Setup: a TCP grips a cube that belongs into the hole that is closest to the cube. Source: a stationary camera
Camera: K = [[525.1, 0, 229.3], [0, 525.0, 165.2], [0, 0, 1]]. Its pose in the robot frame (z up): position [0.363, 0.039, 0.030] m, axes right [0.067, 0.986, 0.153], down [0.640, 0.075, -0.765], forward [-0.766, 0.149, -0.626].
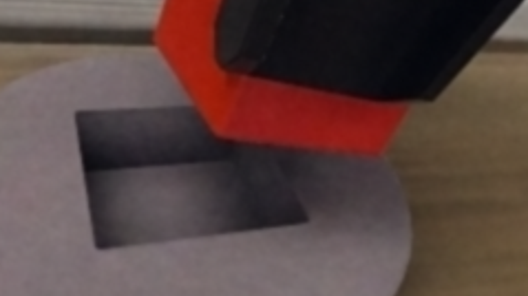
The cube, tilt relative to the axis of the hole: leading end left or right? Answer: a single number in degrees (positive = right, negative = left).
-11
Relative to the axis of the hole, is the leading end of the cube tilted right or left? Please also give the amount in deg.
11 deg left
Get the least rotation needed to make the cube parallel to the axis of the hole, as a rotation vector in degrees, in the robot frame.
[13, 8, 0]
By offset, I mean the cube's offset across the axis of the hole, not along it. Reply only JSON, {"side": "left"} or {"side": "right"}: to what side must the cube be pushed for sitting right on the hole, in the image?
{"side": "left"}
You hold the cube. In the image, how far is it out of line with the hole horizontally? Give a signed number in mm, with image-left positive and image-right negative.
-10 mm
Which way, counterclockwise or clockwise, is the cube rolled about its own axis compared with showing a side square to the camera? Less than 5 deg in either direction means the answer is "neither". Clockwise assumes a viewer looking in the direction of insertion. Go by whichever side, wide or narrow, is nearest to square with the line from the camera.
counterclockwise
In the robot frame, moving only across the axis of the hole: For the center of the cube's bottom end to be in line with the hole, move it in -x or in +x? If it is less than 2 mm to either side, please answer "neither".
+x
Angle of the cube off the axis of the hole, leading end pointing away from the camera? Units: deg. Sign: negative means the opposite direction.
-10
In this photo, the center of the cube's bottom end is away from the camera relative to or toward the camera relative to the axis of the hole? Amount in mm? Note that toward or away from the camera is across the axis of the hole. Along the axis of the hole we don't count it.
7 mm away
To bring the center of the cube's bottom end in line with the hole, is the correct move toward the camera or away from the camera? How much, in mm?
7 mm toward
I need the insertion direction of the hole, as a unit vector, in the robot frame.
[0.00, 0.00, -1.00]
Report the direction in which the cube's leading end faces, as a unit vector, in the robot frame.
[0.13, -0.22, -0.97]
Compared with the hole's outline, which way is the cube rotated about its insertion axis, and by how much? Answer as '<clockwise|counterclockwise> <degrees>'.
counterclockwise 4
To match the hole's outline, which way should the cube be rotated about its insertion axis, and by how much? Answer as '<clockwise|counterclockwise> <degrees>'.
clockwise 4
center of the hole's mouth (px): (184, 162)
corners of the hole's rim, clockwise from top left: (73, 110), (243, 103), (311, 222), (95, 250)
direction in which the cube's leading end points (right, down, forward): [-0.35, 0.81, 0.47]
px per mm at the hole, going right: 6.4
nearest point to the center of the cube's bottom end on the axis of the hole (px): (190, 110)
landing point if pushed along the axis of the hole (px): (250, 147)
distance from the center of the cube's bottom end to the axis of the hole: 12 mm
